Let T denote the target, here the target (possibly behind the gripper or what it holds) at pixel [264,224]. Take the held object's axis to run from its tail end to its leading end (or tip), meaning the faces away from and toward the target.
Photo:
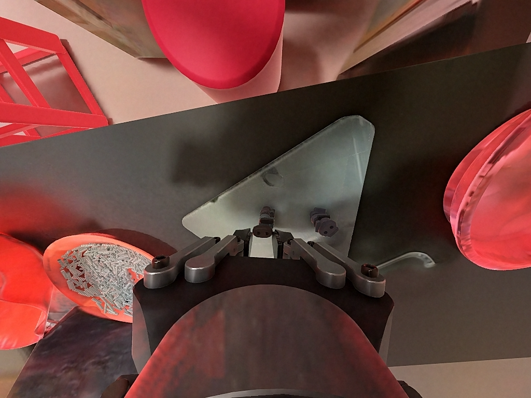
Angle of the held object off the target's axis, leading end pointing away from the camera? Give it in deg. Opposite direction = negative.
-2

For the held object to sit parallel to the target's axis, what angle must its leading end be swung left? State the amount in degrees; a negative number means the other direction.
-1

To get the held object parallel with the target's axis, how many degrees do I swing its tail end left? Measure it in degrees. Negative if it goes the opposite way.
+1

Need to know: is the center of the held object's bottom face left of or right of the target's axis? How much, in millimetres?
2 mm left

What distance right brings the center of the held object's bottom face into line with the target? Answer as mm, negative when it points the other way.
+2

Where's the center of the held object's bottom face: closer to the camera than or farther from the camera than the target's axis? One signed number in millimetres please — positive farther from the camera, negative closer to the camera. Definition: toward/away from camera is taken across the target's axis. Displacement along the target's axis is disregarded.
0
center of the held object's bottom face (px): (262, 229)
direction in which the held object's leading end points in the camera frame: [-0.01, -0.44, 0.90]
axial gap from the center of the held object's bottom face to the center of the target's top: 10 mm
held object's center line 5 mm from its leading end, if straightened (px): (262, 232)
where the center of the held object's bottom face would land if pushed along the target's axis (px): (262, 224)
